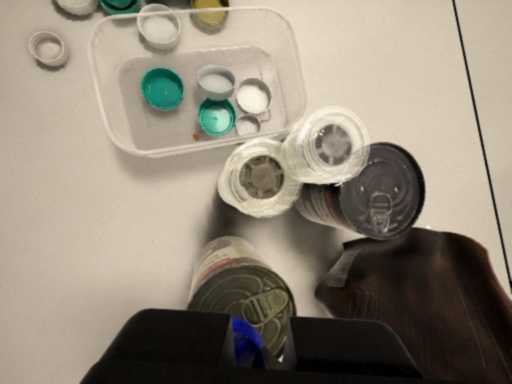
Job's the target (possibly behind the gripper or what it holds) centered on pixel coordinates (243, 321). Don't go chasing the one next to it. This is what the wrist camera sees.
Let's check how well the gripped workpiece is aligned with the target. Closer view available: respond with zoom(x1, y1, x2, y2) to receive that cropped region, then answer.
zoom(90, 124, 350, 384)
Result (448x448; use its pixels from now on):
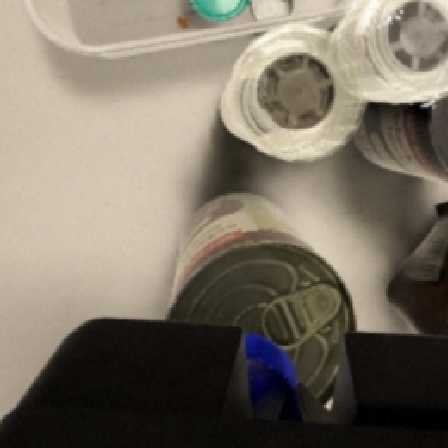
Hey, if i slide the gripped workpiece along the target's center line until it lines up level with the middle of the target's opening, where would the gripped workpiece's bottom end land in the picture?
(238, 363)
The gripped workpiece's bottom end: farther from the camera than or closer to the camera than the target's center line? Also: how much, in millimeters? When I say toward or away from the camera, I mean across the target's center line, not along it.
farther, 5.3 mm
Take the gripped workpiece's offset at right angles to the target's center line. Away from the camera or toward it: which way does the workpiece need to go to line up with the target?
toward
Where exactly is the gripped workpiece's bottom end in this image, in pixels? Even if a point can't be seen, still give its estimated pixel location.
(240, 379)
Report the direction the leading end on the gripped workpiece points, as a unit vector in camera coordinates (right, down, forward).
[0.03, -0.19, 0.98]
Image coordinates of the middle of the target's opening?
(263, 340)
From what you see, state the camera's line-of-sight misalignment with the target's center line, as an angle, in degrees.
30 deg
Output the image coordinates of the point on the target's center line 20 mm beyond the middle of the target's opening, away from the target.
(272, 372)
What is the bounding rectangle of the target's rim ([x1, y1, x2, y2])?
[164, 243, 354, 438]
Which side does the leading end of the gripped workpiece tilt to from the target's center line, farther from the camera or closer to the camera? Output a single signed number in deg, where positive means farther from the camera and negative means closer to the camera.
-9
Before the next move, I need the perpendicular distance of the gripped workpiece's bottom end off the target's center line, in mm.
12.0 mm
